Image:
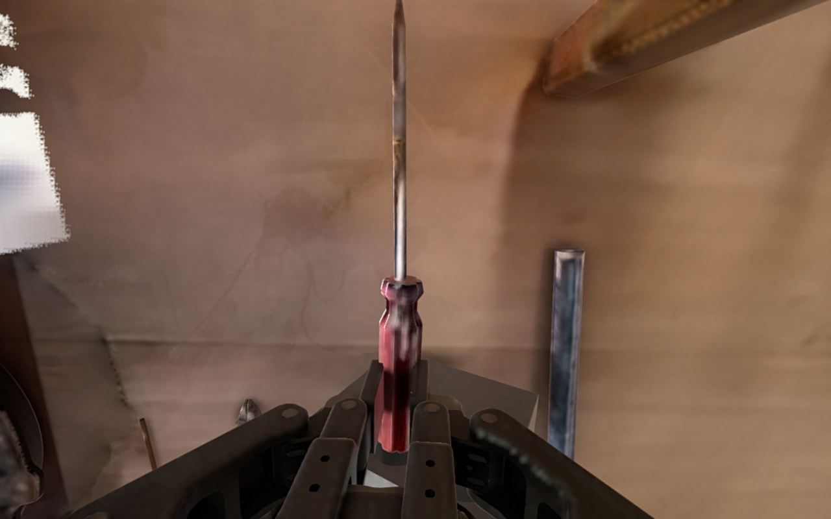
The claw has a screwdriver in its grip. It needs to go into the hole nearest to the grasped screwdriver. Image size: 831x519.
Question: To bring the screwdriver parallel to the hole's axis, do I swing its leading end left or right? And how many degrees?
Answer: right, 0.8 degrees

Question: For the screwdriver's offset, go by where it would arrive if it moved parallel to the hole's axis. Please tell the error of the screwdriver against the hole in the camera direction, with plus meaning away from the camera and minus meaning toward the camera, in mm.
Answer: -1.9 mm

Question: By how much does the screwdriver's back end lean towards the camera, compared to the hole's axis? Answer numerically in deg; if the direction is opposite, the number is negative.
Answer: -1.4

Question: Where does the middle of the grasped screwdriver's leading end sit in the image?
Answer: (397, 442)

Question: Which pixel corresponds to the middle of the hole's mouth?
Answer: (396, 447)

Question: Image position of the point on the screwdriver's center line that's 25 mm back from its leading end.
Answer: (398, 397)

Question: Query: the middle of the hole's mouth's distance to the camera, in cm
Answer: 19.4 cm

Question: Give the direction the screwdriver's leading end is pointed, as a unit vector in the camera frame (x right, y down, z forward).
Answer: [-0.03, 0.97, 0.23]

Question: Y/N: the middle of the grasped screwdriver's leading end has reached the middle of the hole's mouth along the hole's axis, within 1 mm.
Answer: no

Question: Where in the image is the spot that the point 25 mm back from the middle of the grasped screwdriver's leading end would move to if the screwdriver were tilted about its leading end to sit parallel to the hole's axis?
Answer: (397, 398)

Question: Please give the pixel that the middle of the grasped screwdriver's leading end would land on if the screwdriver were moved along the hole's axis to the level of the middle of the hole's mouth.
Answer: (397, 450)
